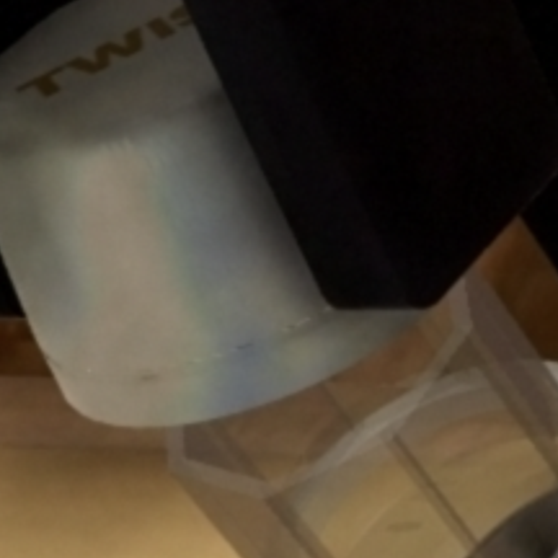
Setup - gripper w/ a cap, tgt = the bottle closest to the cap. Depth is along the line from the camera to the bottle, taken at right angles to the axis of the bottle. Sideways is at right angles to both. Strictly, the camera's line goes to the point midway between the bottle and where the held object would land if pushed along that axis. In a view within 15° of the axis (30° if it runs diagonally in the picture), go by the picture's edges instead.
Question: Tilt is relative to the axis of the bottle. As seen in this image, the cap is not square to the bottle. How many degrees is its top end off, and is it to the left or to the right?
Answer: 11.9 degrees, to the right
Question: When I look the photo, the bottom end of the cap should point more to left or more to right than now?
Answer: right
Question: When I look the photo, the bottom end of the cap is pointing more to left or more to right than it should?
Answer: left
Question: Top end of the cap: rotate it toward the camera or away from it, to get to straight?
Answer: Toward
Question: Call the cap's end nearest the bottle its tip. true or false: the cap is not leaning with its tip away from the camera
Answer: true
